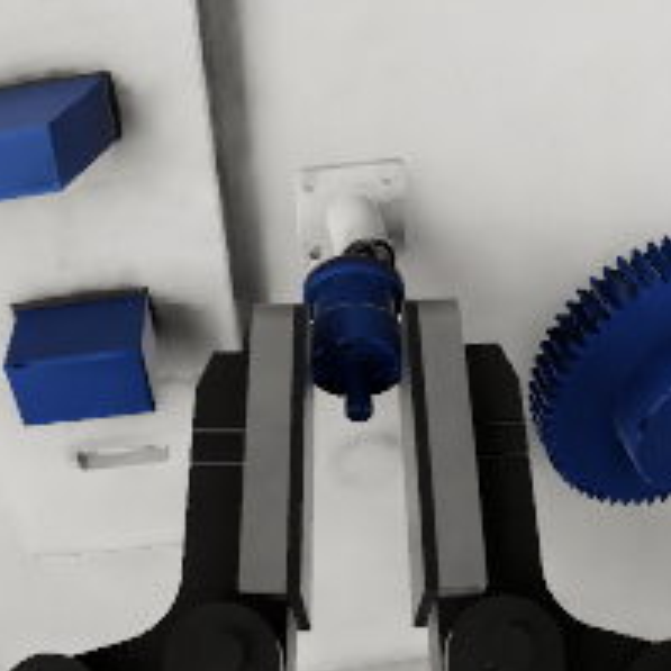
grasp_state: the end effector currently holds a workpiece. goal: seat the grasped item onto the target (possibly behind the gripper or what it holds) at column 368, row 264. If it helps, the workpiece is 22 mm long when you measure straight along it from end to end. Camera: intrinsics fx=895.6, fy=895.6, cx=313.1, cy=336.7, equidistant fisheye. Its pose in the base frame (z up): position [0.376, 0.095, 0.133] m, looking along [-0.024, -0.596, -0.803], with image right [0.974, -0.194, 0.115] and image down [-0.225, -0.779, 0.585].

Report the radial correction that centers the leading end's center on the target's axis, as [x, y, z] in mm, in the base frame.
[3.0, 0.2, 0.0]

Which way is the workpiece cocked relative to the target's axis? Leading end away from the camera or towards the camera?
towards

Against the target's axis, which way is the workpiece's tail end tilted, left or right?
left

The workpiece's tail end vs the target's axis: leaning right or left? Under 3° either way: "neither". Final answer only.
left
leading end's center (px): (353, 286)
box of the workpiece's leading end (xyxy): [302, 251, 403, 319]
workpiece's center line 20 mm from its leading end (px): (358, 403)
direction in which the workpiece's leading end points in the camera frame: [-0.01, -0.78, 0.62]
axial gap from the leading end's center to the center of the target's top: 4.5 mm
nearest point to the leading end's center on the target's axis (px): (373, 281)
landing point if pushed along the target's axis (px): (348, 270)
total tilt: 17°
